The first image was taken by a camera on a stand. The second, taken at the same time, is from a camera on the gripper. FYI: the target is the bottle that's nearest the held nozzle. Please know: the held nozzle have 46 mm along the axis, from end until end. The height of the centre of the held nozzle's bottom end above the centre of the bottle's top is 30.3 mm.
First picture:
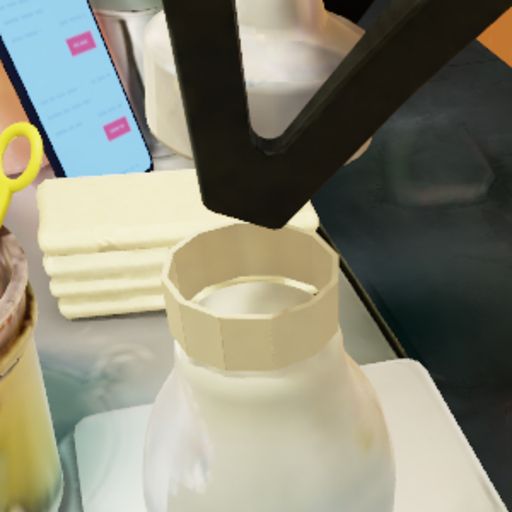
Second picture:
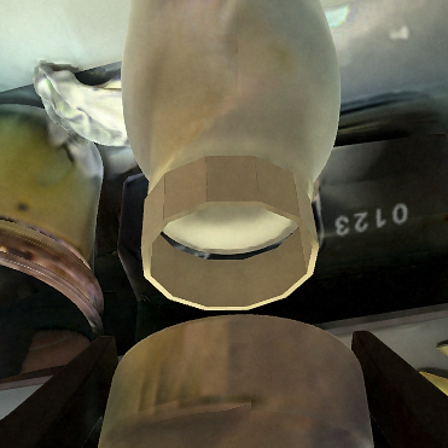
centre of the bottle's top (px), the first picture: [251, 265]
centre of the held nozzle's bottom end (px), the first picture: [260, 129]
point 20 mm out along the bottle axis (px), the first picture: [244, 179]
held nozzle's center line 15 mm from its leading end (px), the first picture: [262, 46]
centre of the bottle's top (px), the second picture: [229, 261]
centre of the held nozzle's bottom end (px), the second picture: [237, 381]
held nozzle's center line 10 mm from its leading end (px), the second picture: [238, 434]
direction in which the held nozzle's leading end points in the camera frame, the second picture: [-0.02, -0.66, 0.75]
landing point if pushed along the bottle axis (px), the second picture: [229, 250]
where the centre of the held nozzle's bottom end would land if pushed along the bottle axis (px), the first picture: [269, 265]

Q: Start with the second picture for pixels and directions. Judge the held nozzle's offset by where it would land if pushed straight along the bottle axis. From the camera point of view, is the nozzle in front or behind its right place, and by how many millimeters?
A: In front, 4 mm

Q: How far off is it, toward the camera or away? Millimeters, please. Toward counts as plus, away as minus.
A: +4 mm

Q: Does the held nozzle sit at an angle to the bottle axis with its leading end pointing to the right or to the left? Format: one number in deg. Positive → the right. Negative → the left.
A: 1

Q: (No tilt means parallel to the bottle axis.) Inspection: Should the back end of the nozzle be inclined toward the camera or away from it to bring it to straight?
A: The back end should be inclined 5° away from the camera.

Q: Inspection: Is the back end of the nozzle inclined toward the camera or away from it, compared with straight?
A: The back end is inclined 5° toward the camera.
